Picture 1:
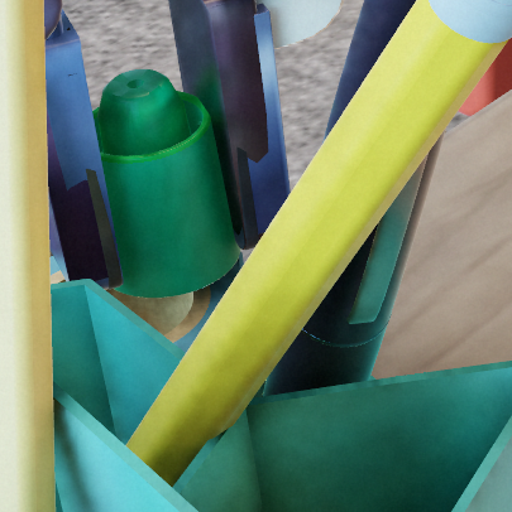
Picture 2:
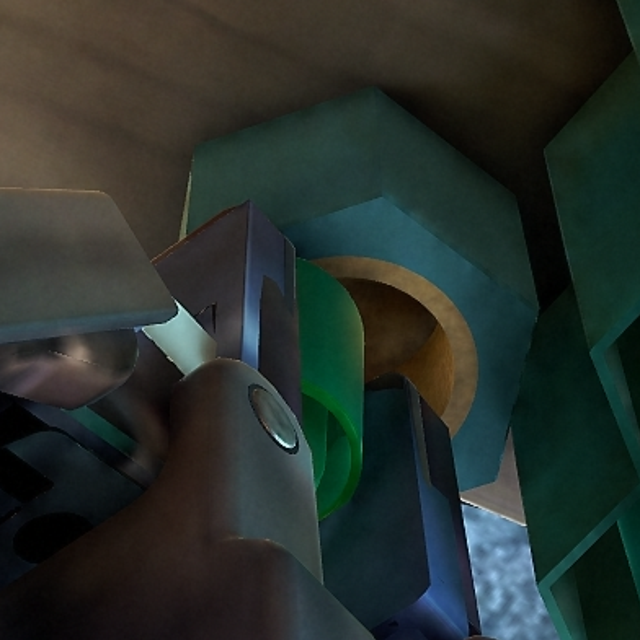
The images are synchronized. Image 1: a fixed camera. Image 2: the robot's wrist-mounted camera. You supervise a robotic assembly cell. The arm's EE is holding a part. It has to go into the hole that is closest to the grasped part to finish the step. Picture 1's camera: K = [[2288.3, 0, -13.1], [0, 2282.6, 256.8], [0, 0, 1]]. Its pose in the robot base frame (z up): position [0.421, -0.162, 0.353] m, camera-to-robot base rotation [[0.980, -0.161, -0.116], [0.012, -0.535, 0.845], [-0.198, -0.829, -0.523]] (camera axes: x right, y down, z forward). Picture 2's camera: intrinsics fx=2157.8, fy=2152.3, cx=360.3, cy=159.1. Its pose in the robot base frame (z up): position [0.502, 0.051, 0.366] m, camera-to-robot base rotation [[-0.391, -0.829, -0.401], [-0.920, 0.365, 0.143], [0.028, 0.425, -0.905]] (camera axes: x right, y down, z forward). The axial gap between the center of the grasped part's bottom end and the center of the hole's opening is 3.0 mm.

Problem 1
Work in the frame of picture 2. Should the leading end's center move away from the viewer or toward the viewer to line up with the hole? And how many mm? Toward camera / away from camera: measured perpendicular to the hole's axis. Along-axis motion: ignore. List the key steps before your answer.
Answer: Picture 2: leading end at (262, 340), hole at (344, 374)
Picture 1: leading end at (169, 257), hole at (113, 306)
Let g be the gap along the axis, d the offset away from picture 2's camera, and s the offset to the right in picture 2
s ≈ -7.8 mm
In picture 2 it looks -3.5 mm out along the axis: 0.51 g + 0.86 d + 0.03 s = -3.5
In picture 1 it looks 4.8 mm out along the axis: 0.83 g + 0.26 d - 0.49 s = 4.8
Solving: g = 2.9 mm, d = -5.5 mm
=> away, 5.5 mm

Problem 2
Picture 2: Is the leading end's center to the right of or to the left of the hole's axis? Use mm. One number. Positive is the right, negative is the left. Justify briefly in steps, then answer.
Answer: Leading end at (262, 340), hole at (344, 374)
Gap along the axis ≈ 3.0 mm
Pushed straight in, it lands at (262, 324)
Its miss has a component of 81.4 px to the left
Scale that way ≈ 10.43 px/mm
Offset = 81.4 / 10.43 = 7.8 mm
=> -7.8

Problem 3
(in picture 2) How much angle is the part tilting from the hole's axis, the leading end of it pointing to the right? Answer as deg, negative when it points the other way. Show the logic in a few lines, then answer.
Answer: Leading end at (262, 340)
10 mm back along its center line: (261, 396)
If it were straight, that would be at (260, 395)
The difference has a component of 1.1 px to the right
At about 11.14 px/mm, that's 1.1 / 11.14 = 0.1 mm
Its rear end leans asin(0.1 / 10) = 1° that way, so its leading end points to the left
=> -1

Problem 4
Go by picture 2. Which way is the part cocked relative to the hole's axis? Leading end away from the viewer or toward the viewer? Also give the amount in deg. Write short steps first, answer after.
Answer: Leading end at (262, 340)
10 mm back along its center line: (261, 396)
If it were straight, that would be at (260, 395)
The difference has a component of 0.2 px away from the viewer
At about 9.53 px/mm, that's 0.2 / 9.53 = 0.0 mm
Its rear end leans asin(0.0 / 10) = 0° that way
=> 0°
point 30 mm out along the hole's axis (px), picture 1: (72, 110)
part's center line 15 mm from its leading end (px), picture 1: (150, 162)
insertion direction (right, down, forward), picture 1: [0.20, 0.83, 0.52]
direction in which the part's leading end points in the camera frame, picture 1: [0.20, 0.82, 0.53]
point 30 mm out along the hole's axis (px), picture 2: (352, 558)
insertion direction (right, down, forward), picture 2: [-0.03, -0.42, 0.90]
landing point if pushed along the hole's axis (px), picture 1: (173, 275)
